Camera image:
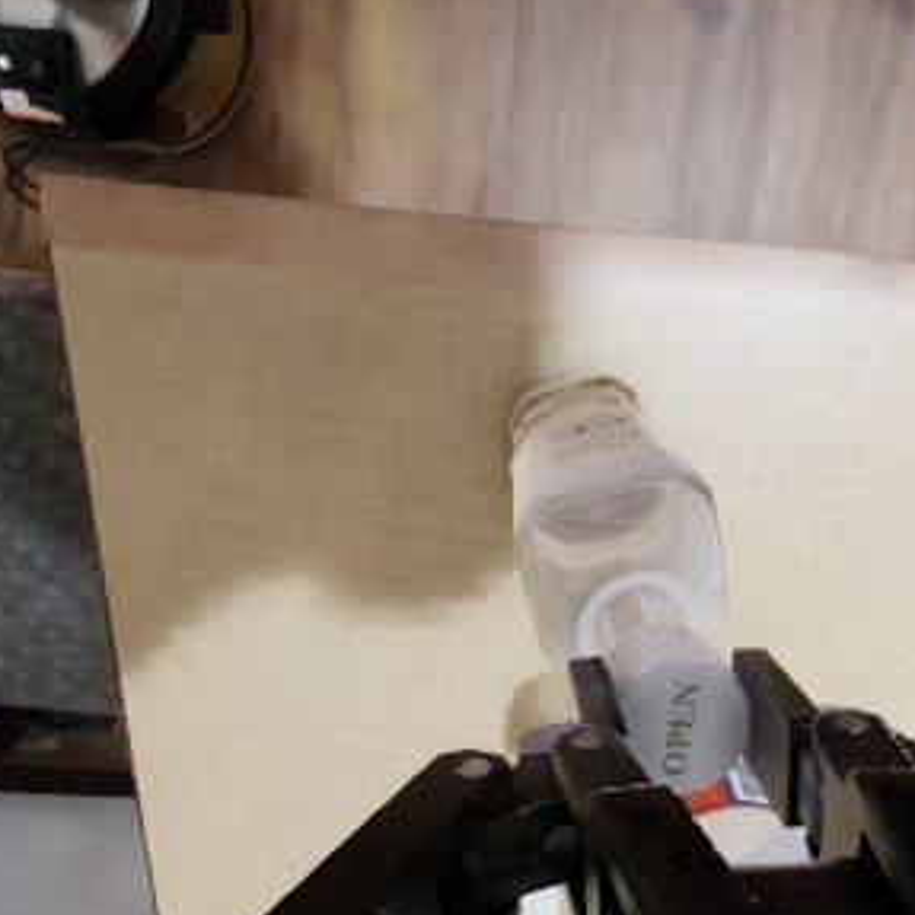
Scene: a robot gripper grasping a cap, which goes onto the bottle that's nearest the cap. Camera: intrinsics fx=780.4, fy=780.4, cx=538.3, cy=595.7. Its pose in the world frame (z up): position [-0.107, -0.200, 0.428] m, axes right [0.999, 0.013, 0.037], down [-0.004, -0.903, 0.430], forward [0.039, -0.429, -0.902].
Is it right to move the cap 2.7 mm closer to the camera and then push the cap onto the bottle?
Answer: Not yet. Tilt the cap's tail end 3.5 degrees left and 10.8 degrees farther from the camera, pivoting on its leading end. Then make that move, and slide it straight on.
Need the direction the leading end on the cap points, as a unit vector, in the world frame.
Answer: [0.01, -0.20, -0.98]
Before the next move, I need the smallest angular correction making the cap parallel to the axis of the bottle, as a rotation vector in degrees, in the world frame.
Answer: [11, 0, 0]
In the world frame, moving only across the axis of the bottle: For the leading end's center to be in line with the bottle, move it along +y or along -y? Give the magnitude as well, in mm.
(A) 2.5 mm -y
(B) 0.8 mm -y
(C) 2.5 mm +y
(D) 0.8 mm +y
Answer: C
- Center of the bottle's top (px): [655, 672]
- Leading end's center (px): [661, 690]
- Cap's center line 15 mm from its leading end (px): [674, 716]
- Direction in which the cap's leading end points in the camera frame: [-0.03, -0.24, 0.97]
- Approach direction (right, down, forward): [-0.04, -0.43, 0.90]
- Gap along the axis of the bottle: 4.0 mm
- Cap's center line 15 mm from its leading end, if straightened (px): [674, 729]
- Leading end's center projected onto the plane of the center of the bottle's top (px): [658, 681]
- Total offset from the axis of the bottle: 2.7 mm
